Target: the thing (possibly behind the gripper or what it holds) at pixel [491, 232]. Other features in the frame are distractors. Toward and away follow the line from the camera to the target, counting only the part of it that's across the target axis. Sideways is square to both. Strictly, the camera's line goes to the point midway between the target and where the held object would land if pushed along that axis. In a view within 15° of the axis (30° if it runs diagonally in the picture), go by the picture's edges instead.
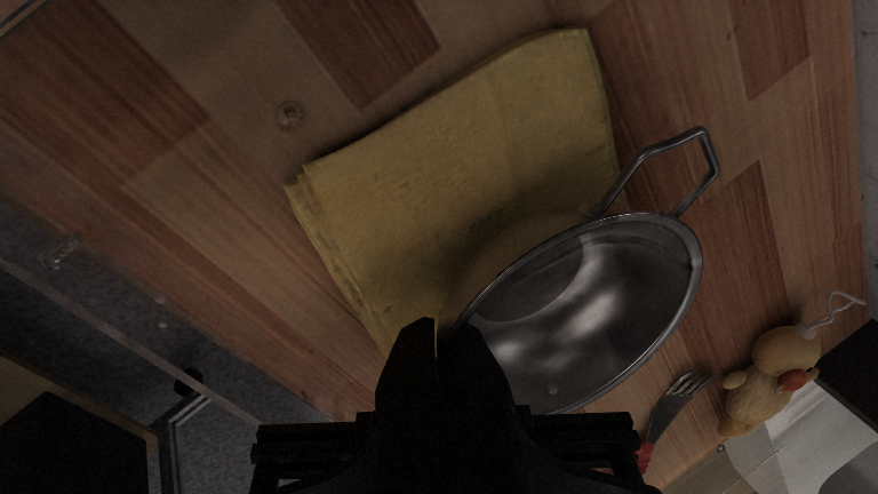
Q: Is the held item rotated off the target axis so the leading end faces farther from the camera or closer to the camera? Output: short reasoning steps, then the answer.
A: If it were straight, the held item would be seen about 48° from end-on
It's seen about 55° from end-on
Its back end leans 55 - 48 = 7° farther from the camera, so its leading end points closer to the camera
Final answer: Closer
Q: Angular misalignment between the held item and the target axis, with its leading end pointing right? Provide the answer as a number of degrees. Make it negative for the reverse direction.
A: 5
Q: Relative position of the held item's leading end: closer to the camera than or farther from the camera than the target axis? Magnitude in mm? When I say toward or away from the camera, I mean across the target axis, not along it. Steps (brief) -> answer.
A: Leading end at x=526, y=275, target at x=491, y=232
Gap along the axis ≈ 5.3 mm
Pushed straight in, it lands at x=519, y=266
Its miss has a component of 44.1 px farther from the camera
Scale that way ≈ 2.03 px/mm
Offset = 44.1 / 2.03 = 21.7 mm
Final answer: Farther, 21.7 mm
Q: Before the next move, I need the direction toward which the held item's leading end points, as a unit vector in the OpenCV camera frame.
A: [-0.39, -0.63, 0.67]
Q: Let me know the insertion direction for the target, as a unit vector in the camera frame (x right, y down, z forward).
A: [-0.39, -0.52, 0.76]
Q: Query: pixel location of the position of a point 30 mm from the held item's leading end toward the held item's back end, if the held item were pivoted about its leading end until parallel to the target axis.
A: x=573, y=327
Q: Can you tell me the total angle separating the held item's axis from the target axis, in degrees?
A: 8 degrees
